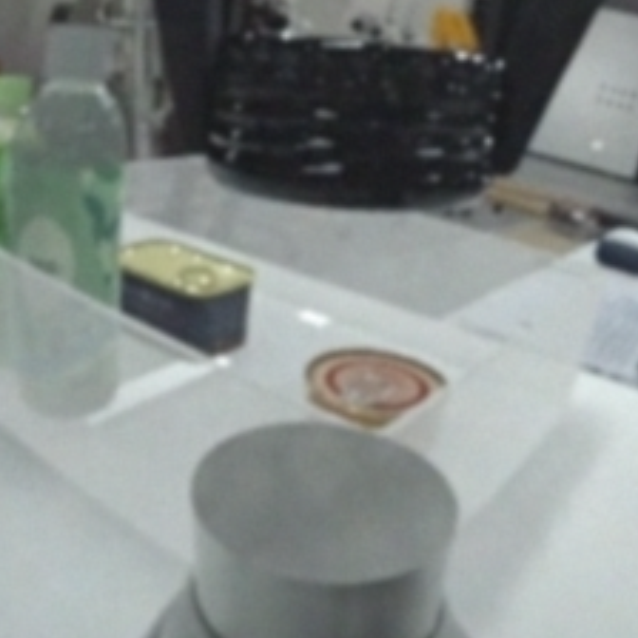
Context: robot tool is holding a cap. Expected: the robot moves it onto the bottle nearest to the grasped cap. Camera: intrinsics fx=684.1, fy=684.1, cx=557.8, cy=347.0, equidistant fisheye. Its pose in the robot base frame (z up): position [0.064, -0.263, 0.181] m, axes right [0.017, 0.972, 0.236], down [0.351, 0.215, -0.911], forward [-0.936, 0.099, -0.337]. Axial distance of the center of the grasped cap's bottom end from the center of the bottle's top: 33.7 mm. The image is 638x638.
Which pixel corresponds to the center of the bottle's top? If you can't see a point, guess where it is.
(325, 489)
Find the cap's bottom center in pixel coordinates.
(347, 181)
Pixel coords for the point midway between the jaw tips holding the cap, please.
(349, 154)
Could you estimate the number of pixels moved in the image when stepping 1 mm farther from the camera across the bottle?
4.6
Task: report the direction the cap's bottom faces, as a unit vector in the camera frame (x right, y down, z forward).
[-0.17, 0.91, 0.38]
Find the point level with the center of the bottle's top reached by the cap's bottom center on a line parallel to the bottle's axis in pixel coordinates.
(317, 406)
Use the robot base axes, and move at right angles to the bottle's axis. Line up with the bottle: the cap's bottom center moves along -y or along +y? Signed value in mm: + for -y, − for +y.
-7.2
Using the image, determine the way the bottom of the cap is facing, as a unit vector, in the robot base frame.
[-0.04, 0.06, -1.00]
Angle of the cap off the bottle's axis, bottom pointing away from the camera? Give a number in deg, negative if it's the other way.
1
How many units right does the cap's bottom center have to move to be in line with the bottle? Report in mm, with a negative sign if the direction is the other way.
2.1
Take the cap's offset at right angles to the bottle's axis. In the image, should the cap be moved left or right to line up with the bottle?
Right
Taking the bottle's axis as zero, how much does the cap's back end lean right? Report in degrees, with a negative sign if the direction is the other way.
-4
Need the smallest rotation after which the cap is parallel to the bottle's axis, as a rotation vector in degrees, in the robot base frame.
[-4, -2, 0]
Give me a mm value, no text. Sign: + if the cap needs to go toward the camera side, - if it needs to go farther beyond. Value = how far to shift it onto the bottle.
21.3
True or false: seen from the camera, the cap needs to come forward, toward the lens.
True
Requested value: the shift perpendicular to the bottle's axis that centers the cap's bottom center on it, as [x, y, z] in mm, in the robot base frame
[20.2, 7.2, 0.0]
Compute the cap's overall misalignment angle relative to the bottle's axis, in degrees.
4°
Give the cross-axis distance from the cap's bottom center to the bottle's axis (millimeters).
21.4 mm
